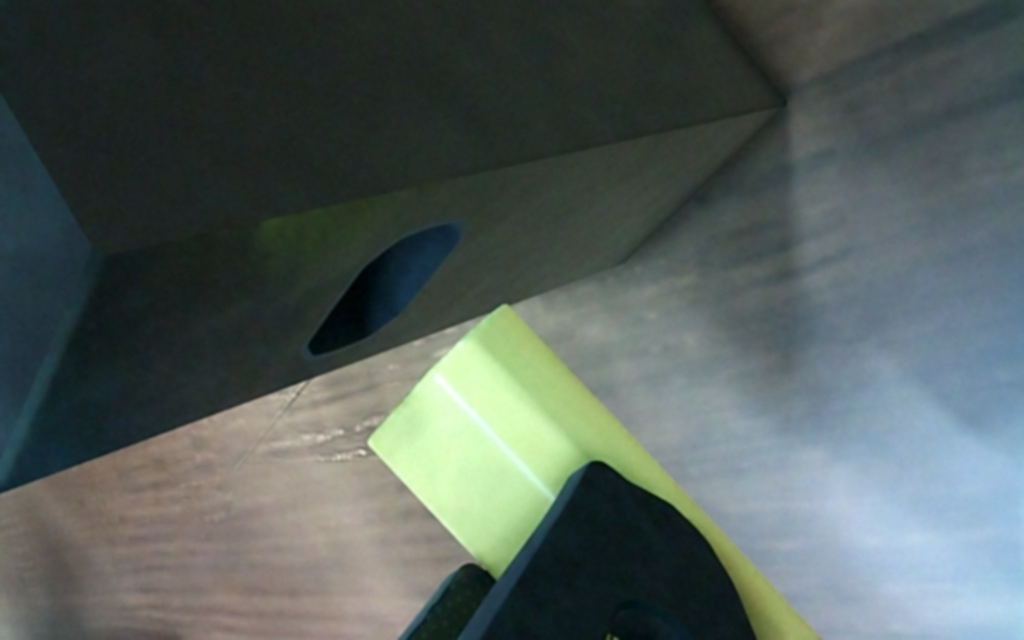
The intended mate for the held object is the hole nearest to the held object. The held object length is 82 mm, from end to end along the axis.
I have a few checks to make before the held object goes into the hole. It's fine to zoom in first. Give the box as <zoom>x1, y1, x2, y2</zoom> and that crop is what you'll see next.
<zoom>200, 130, 690, 620</zoom>
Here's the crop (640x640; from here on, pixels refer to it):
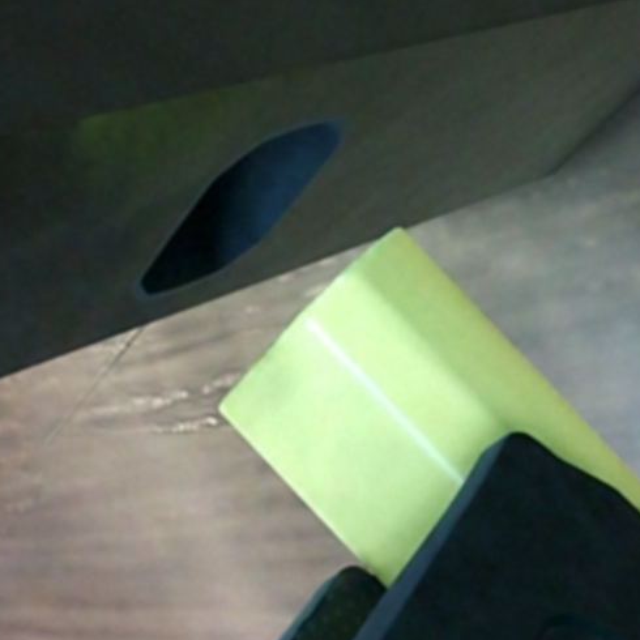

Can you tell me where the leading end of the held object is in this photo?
[305, 320]

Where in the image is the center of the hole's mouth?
[239, 211]

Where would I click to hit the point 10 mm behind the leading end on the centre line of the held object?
[387, 407]

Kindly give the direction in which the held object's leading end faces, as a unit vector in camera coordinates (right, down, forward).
[-0.69, -0.72, 0.06]

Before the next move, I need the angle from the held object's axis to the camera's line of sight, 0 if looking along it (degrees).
86°

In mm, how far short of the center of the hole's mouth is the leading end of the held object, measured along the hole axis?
14.1 mm

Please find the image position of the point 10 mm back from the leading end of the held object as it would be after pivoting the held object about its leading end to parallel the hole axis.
[370, 419]

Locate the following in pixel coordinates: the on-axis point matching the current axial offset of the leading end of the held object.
[322, 336]

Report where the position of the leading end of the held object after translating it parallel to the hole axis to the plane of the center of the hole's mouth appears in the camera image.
[217, 186]

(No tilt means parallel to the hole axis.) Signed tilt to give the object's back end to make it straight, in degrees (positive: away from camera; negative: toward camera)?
-8°

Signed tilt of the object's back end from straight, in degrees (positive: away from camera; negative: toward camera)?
+8°

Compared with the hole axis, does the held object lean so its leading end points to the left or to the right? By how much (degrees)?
left, 10°

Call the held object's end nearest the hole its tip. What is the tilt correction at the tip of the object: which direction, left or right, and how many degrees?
Right, 10°

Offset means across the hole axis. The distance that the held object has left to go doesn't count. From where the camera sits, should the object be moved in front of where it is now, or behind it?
behind

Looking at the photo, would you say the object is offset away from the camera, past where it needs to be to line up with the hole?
No
